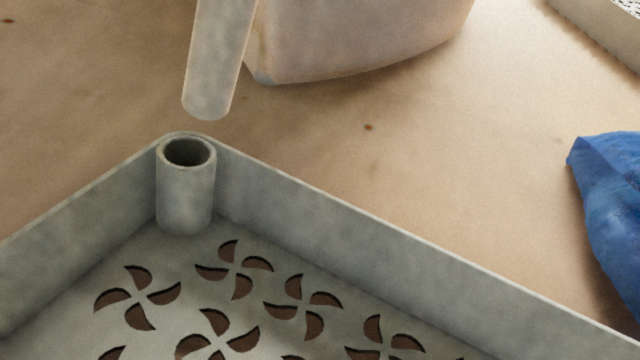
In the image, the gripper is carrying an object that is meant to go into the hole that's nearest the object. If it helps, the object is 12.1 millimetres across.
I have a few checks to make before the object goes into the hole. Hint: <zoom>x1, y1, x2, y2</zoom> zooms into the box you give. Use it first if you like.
<zoom>10, 0, 300, 290</zoom>
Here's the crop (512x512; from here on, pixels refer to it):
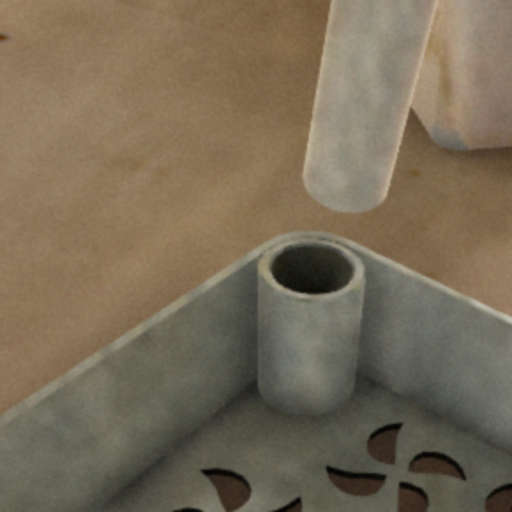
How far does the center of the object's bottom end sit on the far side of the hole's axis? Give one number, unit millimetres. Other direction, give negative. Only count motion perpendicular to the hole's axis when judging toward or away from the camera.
1
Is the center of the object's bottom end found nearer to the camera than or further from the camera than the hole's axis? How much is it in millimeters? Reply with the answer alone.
1 mm further
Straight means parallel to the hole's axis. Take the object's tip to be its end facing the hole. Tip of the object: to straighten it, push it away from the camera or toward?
Toward
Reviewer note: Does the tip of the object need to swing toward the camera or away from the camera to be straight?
The tip needs to swing 12° toward the camera.
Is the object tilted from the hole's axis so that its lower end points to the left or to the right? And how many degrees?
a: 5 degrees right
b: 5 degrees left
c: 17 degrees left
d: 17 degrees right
b
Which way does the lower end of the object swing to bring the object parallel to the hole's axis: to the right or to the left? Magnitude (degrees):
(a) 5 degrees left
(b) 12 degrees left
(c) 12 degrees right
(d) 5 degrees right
d
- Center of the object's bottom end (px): [345, 183]
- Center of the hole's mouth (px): [312, 267]
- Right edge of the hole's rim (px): [353, 270]
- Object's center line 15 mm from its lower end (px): [362, 104]
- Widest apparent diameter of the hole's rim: 83 px
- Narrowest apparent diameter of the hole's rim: 48 px
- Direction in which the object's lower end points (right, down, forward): [-0.31, 0.60, 0.74]
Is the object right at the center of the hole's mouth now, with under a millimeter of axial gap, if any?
No
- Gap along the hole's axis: 15 mm
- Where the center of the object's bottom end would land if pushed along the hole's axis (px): [339, 267]
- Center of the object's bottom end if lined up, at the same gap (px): [316, 183]
